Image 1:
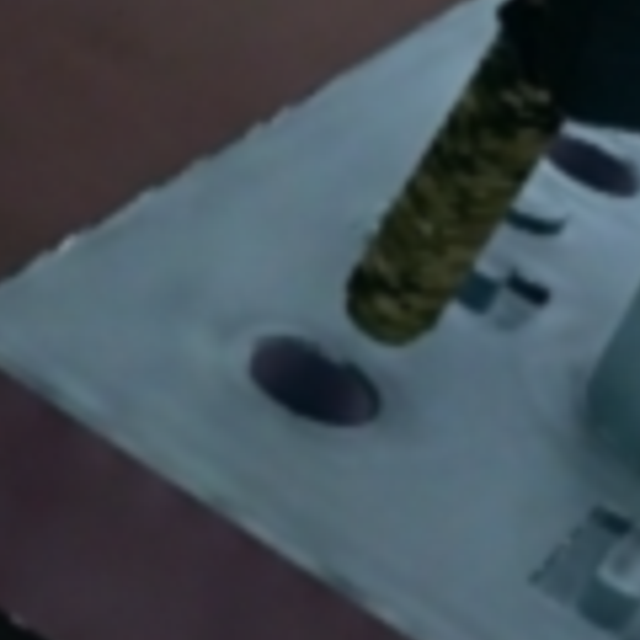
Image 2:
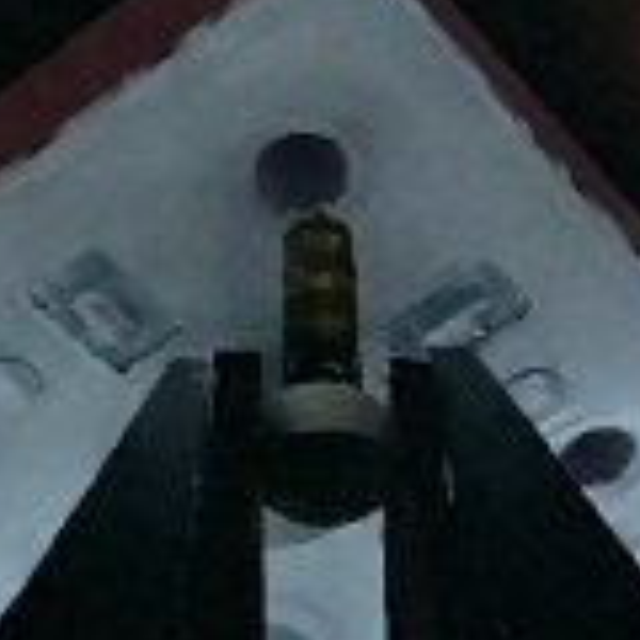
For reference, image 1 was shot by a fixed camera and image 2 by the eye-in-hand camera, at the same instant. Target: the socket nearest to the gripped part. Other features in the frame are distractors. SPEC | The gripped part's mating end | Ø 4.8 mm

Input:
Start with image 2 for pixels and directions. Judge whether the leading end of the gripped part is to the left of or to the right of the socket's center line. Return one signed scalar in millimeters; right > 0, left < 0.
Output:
0.3
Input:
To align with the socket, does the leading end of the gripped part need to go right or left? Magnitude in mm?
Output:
left, 0.3 mm
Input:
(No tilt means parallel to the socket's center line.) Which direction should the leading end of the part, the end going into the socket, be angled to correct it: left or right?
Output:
left
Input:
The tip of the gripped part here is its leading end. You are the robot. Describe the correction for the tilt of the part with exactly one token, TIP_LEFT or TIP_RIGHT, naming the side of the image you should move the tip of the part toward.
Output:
TIP_LEFT
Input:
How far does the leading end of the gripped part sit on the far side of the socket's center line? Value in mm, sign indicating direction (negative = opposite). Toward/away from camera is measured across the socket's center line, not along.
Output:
2.8
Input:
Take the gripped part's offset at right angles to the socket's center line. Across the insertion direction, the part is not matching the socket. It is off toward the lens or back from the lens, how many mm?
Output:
Back from the lens, 2.8 mm.
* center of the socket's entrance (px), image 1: (312, 380)
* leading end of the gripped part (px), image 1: (378, 322)
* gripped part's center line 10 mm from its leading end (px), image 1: (474, 168)
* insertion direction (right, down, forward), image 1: [-0.36, 0.74, 0.57]
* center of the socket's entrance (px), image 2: (300, 174)
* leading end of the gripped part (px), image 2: (317, 231)
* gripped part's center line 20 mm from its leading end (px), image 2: (323, 427)
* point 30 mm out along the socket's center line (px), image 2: (366, 468)
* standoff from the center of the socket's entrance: 3.3 mm
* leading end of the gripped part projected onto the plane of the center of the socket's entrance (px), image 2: (311, 204)
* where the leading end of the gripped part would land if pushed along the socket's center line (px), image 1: (351, 375)
